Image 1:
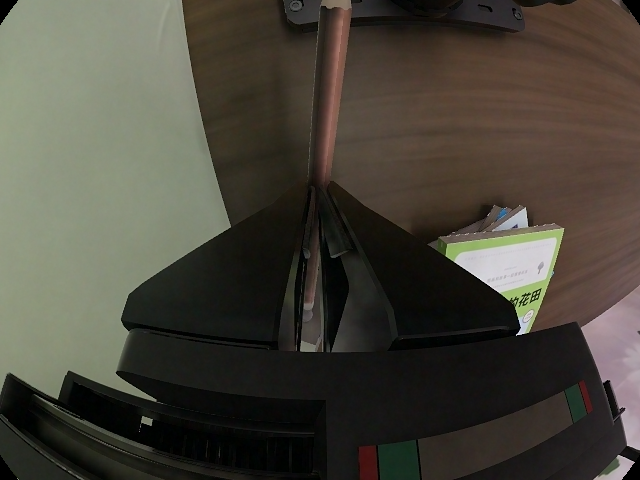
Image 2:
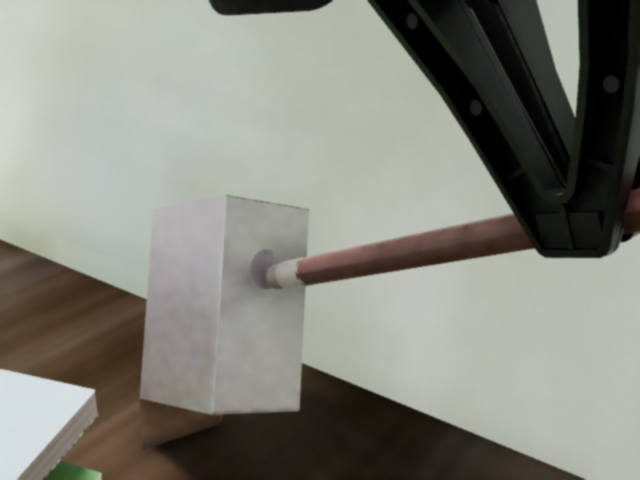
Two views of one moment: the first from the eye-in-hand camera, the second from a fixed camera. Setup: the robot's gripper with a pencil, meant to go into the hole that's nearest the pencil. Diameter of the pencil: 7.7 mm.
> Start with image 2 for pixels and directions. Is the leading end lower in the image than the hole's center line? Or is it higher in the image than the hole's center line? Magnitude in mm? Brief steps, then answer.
Leading end at (274, 277), hole at (267, 269)
Gap along the axis ≈ 5.1 mm
Pushed straight in, it lands at (264, 277)
Its miss has a component of 8.3 px down in the image
Scale that way ≈ 3.51 px/mm
Offset = 8.3 / 3.51 = 2.4 mm
So: 2.4 mm lower
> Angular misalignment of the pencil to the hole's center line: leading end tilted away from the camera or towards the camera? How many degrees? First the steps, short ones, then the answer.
If it were straight, the pencil would be seen about 35° from end-on
It's seen about 35° from end-on
Its rear end leans 35 - 35 = 0°
So: 0 deg
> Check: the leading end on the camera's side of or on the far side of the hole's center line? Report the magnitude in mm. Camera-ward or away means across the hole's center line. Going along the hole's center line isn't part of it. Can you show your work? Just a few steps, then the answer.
Image 2: leading end at (274, 277), hole at (267, 269)
Image 1: leading end at (307, 308), hole at (304, 314)
Let g be the gap along the axis, d the offset away from image 2's camera, and s the offset downward in image 2
s ≈ 2.4 mm
In image 2 it looks 1.9 mm out along the axis: 0.57 g + 0.82 d - 0.01 s = 1.9
In image 1 it looks 1.6 mm across the axis (right is positive): -0.99 d + 0.17 s = 1.6
Solving: g = 5.1 mm, d = -1.2 mm
So: 1.2 mm to the camera's side
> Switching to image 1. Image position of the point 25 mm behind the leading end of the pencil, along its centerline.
(308, 291)
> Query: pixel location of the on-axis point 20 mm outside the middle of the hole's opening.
(305, 300)
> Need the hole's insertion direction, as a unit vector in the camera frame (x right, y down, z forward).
[-0.09, 0.68, 0.73]
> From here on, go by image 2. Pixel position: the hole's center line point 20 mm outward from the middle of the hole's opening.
(310, 267)
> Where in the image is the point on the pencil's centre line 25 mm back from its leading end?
(330, 266)
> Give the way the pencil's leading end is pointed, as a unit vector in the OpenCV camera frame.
[-0.61, 0.14, 0.78]
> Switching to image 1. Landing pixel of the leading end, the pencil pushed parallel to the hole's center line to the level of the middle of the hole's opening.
(306, 311)
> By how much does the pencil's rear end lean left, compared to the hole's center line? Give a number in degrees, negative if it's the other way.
0
